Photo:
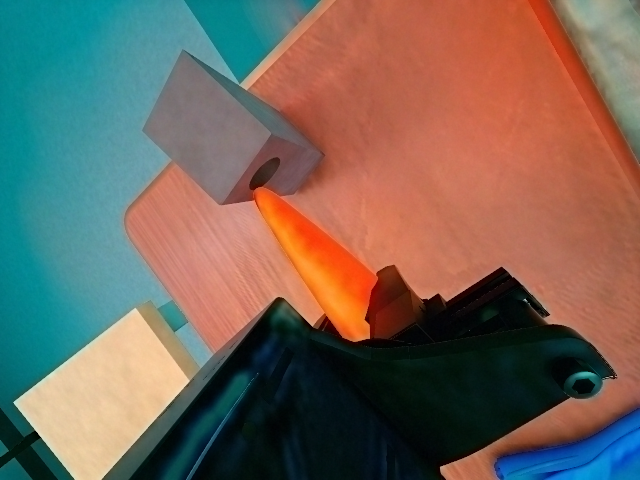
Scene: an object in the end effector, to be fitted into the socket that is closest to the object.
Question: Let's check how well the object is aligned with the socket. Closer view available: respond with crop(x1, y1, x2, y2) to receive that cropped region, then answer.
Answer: crop(200, 130, 380, 310)
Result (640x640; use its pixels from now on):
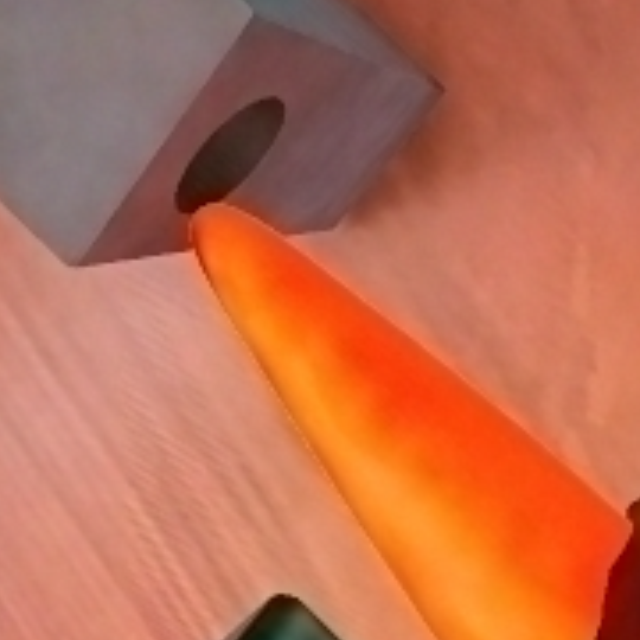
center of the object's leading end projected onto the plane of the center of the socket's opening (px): (187, 199)
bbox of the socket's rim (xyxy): [174, 96, 284, 213]
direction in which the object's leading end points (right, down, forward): [-0.67, -0.74, 0.04]
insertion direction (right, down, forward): [-0.72, -0.69, 0.03]
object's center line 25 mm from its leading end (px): (335, 362)
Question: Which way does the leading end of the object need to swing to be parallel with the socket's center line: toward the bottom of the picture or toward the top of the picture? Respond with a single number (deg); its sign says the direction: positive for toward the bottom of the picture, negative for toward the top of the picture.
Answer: 4
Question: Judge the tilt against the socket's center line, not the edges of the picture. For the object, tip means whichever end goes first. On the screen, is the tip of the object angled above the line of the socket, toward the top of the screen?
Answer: Yes
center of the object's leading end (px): (199, 211)
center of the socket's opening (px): (231, 157)
